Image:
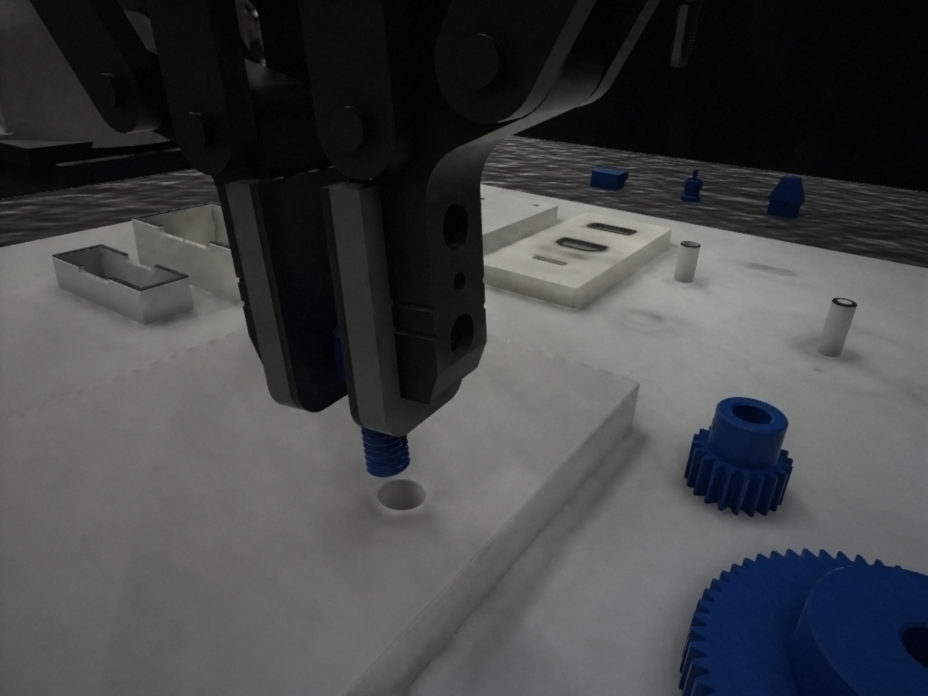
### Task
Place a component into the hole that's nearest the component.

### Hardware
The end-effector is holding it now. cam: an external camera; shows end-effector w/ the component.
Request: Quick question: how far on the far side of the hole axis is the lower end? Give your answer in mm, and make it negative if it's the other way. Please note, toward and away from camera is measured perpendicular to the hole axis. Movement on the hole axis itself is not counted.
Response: -4.2
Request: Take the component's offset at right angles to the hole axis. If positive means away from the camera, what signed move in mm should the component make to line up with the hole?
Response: +4.2 mm
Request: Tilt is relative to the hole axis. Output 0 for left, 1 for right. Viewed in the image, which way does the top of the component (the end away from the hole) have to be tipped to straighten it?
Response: 1
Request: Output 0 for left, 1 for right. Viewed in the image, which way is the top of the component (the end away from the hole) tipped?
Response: 0
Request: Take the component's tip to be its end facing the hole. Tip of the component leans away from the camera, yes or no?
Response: No
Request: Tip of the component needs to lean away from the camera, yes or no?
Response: Yes
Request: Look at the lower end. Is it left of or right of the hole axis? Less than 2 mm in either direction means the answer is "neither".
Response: Left
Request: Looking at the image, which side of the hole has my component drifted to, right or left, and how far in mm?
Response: Left, 2.5 mm
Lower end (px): [388, 466]
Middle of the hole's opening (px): [402, 493]
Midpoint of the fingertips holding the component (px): [365, 358]
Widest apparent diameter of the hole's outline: 47 px
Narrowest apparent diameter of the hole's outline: 30 px
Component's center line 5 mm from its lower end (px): [385, 441]
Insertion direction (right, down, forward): [-0.05, 0.90, 0.43]
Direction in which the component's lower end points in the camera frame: [0.08, 0.93, 0.37]
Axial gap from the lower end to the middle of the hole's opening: 9.3 mm
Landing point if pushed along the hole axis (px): [388, 507]
